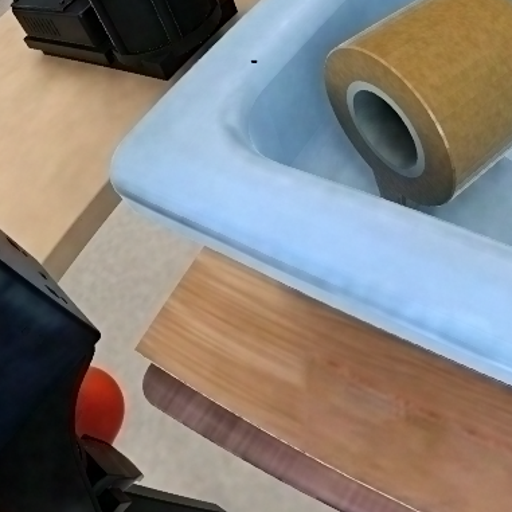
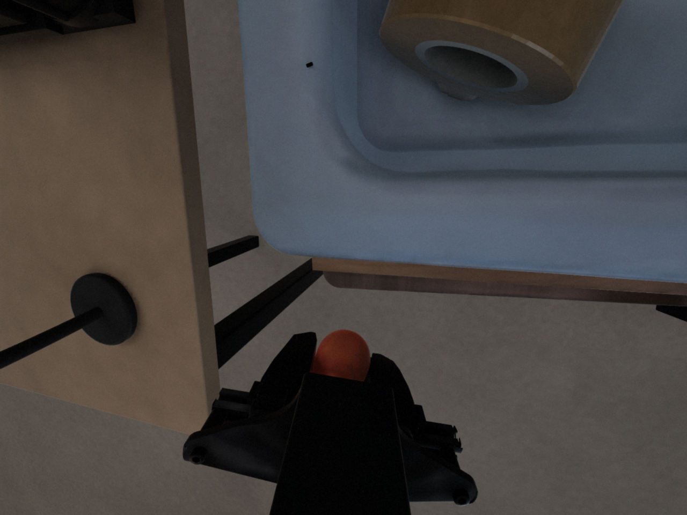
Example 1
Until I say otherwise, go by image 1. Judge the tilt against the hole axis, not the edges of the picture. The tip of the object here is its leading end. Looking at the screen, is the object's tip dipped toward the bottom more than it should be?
No
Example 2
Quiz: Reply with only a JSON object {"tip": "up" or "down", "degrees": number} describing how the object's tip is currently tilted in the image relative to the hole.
{"tip": "up", "degrees": 17}
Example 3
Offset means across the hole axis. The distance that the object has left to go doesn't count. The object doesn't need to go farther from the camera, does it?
No, it doesn't.
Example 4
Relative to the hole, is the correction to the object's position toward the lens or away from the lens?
Toward the lens
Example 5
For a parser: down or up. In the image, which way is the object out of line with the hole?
down
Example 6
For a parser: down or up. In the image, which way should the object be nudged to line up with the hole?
up
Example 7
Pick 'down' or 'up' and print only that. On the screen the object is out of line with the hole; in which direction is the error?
down
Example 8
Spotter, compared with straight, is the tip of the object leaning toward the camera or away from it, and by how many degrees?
Toward the camera, 21°
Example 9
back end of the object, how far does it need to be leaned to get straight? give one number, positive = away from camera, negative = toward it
-21°
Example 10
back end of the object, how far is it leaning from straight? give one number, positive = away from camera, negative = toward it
+21°
